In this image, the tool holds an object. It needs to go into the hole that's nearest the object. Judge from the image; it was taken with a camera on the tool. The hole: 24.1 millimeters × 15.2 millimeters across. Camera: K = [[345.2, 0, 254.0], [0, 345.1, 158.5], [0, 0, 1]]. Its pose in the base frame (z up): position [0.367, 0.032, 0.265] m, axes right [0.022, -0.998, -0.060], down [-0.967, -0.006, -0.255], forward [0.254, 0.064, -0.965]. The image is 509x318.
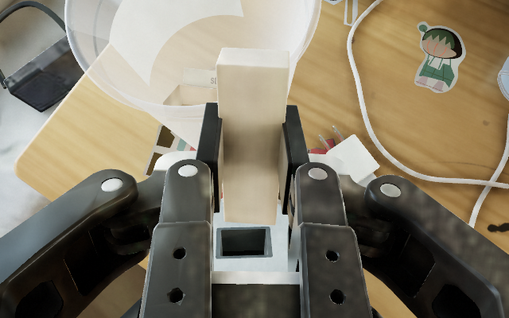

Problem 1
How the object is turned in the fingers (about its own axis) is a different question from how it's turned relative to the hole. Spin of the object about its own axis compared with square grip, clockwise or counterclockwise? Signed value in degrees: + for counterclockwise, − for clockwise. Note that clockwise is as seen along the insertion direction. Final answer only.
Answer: -5
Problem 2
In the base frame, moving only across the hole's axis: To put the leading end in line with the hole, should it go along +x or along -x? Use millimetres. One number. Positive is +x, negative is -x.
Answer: -0.5
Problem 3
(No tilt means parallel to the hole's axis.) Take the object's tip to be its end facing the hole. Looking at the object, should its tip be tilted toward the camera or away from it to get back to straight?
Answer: away
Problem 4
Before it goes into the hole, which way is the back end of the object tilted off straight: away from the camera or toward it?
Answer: The back end is tilted 7° away from the camera.
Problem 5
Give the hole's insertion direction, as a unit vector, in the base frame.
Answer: [-0.48, 0.07, -0.87]
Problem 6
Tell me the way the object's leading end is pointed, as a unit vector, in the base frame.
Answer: [-0.59, 0.06, -0.81]
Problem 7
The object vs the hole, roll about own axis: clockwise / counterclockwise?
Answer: Clockwise
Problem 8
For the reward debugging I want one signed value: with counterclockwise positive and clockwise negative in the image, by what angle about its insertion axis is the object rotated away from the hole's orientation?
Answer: -7°
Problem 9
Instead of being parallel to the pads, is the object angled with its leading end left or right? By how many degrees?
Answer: 1° right
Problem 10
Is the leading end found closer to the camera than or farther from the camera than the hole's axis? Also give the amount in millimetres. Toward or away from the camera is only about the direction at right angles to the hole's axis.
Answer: 0.6 mm farther
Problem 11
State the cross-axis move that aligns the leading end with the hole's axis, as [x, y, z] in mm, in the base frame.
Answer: [-0.5, 3.2, 0.5]
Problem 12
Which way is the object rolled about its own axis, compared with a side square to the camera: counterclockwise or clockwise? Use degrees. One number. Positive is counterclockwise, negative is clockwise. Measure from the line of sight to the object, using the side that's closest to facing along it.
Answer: -4
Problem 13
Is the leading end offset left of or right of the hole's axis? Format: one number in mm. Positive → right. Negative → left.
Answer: 3.2
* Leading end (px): (251, 212)
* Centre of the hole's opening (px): (243, 242)
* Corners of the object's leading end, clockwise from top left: (228, 199), (276, 202), (275, 226), (223, 222)
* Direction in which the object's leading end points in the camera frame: [-0.02, 0.77, 0.63]
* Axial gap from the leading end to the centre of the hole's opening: 26.0 mm
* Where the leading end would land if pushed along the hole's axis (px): (250, 241)
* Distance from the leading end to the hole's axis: 3.3 mm
